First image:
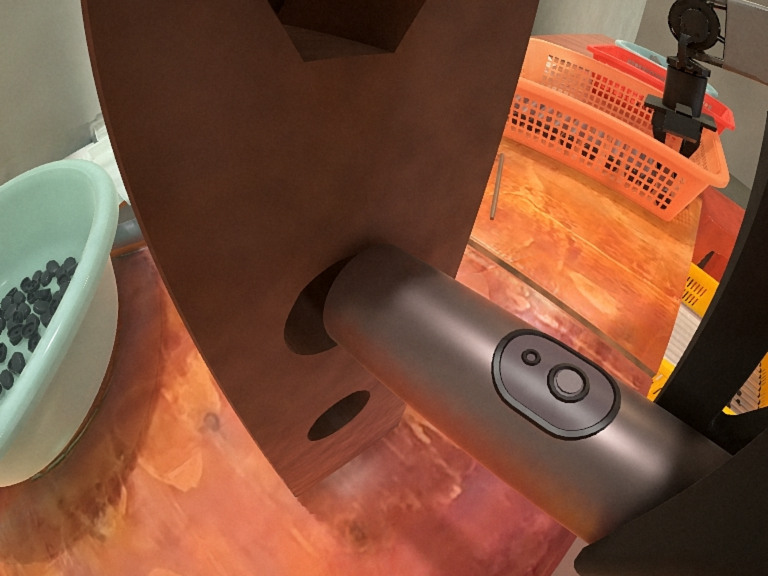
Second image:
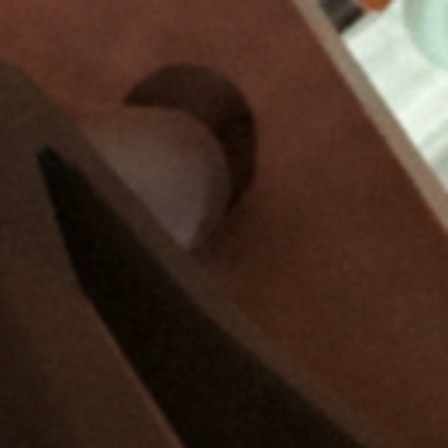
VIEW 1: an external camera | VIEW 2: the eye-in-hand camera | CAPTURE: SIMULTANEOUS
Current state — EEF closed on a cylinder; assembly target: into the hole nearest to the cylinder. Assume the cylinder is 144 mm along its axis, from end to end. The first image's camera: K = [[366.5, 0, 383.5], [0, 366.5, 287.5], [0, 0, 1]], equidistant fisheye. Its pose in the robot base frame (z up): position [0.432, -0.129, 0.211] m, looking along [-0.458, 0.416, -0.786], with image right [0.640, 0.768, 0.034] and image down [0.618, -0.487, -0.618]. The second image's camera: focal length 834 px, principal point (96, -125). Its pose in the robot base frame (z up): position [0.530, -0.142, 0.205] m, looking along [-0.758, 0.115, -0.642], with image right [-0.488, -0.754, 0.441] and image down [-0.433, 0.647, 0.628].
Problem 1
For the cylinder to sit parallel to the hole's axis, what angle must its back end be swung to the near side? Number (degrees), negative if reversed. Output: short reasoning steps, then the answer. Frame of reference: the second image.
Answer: Leading end at (165, 178)
10 mm back along its center line: (141, 181)
If it were straight, that would be at (138, 168)
The difference has a component of 6.7 px to the near side
At about 5.71 px/mm, that's 6.7 / 5.71 = 1.2 mm
Its back end leans asin(1.2 / 10) = 7° that way, so its leading end points to the far side
Final answer: -7
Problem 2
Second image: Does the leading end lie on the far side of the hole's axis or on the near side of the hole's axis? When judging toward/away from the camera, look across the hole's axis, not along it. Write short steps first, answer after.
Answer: The second image: leading end at (165, 178), hole at (181, 143)
The first image: leading end at (369, 295), hole at (340, 307)
Let g be the gap along the axis, d the offset away from the second image's camera, and s the offset downward in the second image
s ≈ 6.4 mm
In the second image it looks 0.3 mm out along the axis: 0.44 g + 0.9 d - 0.04 s = 0.3
In the first image it looks 2.1 mm out along the axis: 0.87 g + 0.48 d - 0.13 s = 2.1
Solving: g = 4.1 mm, d = -1.4 mm
Final answer: near side
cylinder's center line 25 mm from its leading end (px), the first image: (469, 367)
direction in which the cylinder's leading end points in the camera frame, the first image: [-0.68, -0.46, 0.57]
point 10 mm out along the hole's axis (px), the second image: (156, 132)
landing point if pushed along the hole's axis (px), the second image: (175, 182)
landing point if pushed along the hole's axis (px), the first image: (356, 283)
